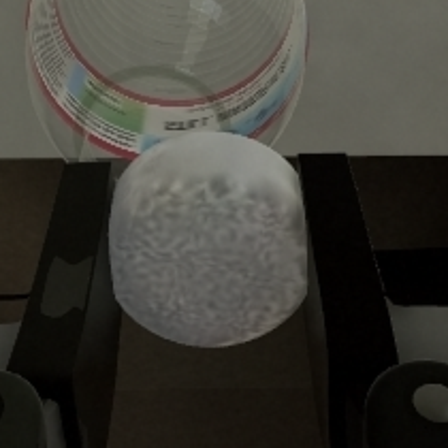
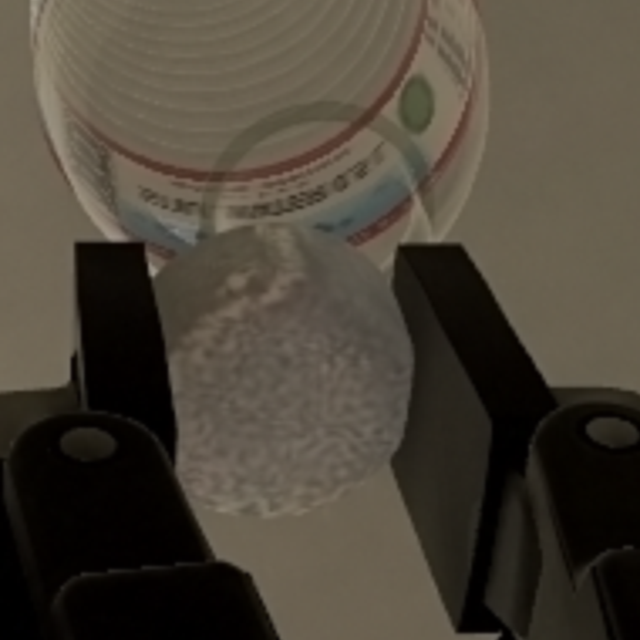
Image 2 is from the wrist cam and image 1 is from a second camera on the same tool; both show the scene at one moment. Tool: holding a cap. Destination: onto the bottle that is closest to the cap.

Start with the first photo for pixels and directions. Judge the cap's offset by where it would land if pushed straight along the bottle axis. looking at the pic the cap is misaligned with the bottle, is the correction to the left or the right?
to the left
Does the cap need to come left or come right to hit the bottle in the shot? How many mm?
Left, 9.9 mm
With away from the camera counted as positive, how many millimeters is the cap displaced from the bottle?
-2.9 mm
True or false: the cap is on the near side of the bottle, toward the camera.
True
